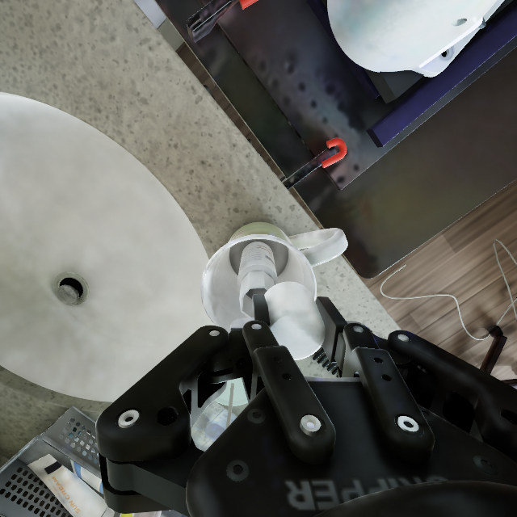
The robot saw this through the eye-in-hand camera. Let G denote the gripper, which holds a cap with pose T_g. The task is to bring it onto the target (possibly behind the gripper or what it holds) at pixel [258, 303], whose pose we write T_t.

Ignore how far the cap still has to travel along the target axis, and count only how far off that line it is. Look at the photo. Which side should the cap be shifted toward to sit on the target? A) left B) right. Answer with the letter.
A
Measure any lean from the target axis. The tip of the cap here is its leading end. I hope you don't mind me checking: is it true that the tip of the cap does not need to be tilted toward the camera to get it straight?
Yes
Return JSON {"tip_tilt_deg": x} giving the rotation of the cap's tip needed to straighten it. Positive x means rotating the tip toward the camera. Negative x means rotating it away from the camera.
{"tip_tilt_deg": -3}
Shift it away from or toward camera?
Away
